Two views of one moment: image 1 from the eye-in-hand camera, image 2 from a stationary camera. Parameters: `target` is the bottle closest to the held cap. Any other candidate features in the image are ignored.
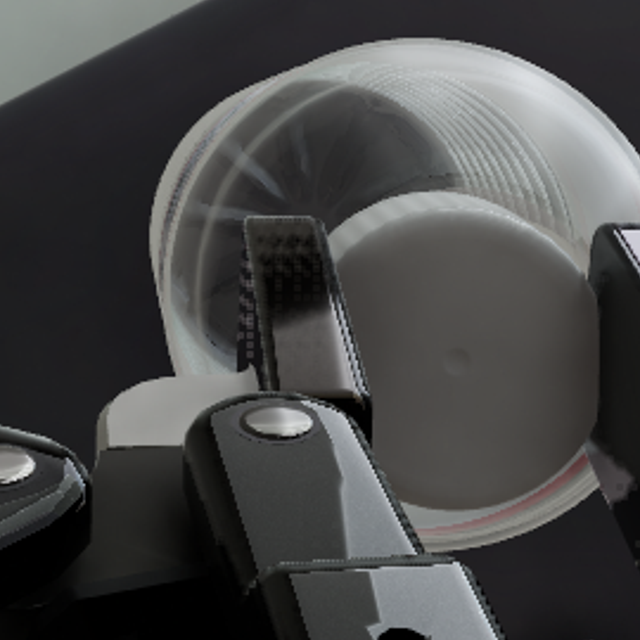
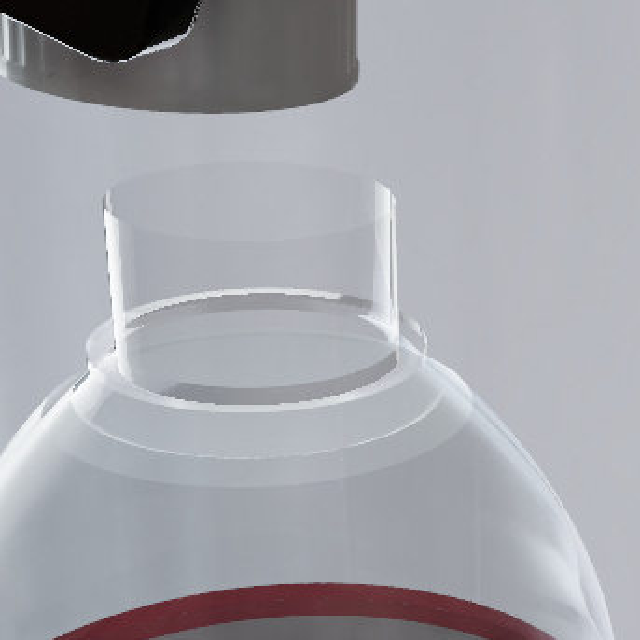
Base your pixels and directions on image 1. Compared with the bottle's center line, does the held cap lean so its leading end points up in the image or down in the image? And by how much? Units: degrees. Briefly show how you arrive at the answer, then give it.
Leading end at (433, 338)
10 mm back along its center line: (451, 356)
If it were straight, that would be at (452, 351)
The difference has a component of 4.9 px down in the image
At about 11.33 px/mm, that's 4.9 / 11.33 = 0.4 mm
Its rear end leans asin(0.4 / 10) = 2° that way, so its leading end points up in the image
Answer: Up, 2°

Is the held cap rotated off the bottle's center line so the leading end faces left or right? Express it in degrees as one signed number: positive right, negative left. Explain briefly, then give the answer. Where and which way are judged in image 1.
Leading end at (433, 338)
10 mm back along its center line: (451, 356)
If it were straight, that would be at (452, 351)
The difference has a component of 0.4 px left
At about 11.44 px/mm, that's 0.4 / 11.44 = 0.0 mm
Its rear end leans asin(0.0 / 10) = 0° that way
Answer: 0

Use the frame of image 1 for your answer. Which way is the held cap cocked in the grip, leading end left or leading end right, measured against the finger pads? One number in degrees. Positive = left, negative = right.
0

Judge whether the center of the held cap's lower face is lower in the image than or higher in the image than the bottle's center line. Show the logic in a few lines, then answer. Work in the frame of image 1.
Leading end at (433, 338), bottle at (469, 321)
Gap along the axis ≈ 25.8 mm
Pushed straight on, it lands at (394, 309)
Its miss has a component of 11.7 px up in the image
Scale that way ≈ 9.31 px/mm
Offset = 11.7 / 9.31 = 1.3 mm
Answer: Higher

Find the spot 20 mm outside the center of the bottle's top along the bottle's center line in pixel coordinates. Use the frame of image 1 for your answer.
(507, 344)

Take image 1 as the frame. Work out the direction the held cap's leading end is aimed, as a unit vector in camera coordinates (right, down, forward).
[0.05, -0.06, 1.00]

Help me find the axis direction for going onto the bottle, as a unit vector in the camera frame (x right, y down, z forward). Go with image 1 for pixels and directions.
[0.04, -0.02, 1.00]

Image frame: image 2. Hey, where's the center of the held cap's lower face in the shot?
(179, 64)

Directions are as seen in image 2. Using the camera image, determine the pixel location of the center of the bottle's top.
(259, 336)

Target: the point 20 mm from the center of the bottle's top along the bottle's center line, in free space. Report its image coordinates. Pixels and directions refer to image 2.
(248, 115)

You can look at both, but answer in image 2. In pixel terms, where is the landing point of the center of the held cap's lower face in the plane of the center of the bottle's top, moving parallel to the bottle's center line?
(199, 364)

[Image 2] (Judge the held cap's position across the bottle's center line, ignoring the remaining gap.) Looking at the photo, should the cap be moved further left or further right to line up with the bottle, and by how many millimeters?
Further right, 5.1 mm

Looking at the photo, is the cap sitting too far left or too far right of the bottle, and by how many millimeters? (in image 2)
Too far left, 5.1 mm
